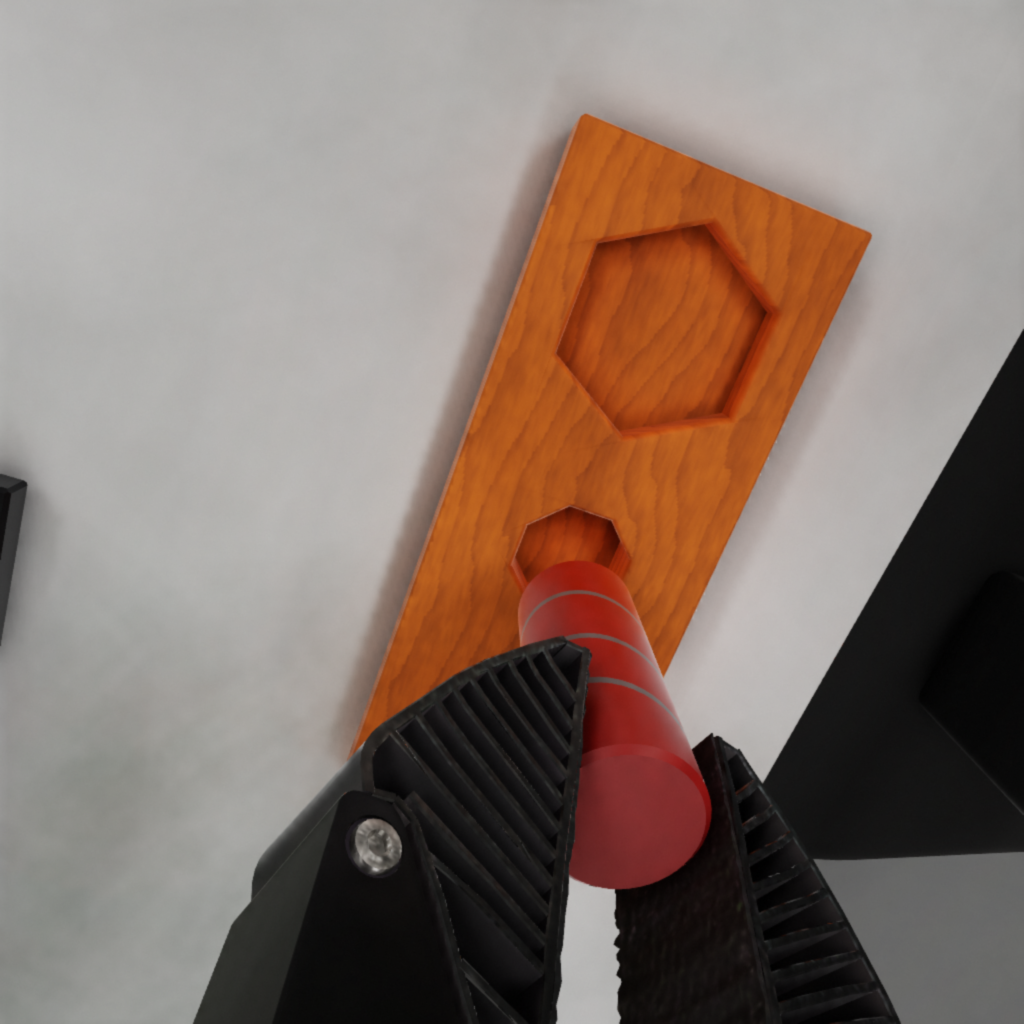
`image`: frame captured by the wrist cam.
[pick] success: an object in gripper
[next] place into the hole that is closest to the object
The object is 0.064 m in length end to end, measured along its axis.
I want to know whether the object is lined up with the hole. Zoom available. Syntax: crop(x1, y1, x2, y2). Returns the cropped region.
crop(270, 390, 830, 950)
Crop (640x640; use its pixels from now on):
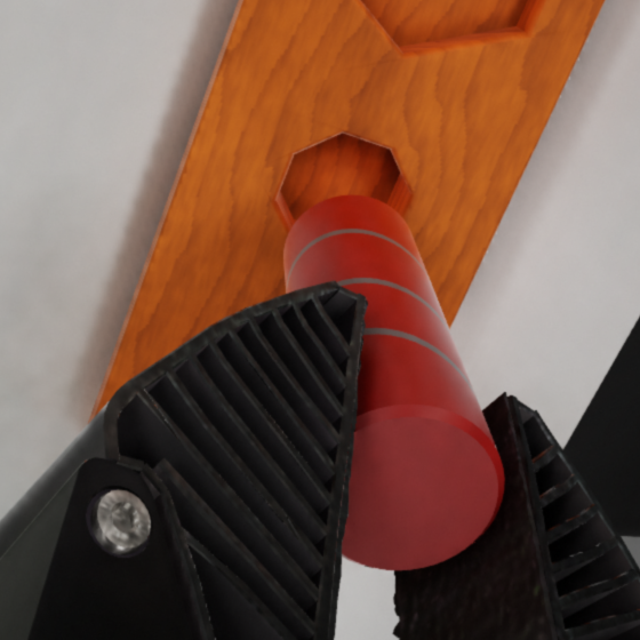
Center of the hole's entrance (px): x=344, y=199
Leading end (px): x=348, y=253
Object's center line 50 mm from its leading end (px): x=387, y=422
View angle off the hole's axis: 22.3 degrees
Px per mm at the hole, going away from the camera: 4.5
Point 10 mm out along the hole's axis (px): x=349, y=218
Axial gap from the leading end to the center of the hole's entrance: 20.9 mm
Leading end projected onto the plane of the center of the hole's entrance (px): x=337, y=210
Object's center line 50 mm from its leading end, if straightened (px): x=390, y=414
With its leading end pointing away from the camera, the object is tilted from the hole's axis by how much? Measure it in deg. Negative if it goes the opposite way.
-1.3
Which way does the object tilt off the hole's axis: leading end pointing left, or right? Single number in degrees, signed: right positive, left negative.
0.7
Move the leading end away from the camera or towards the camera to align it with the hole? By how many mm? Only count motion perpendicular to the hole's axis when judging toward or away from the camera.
Towards, 2.0 mm
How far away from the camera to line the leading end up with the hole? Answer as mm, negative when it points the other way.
-2.0
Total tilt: 1.5 degrees
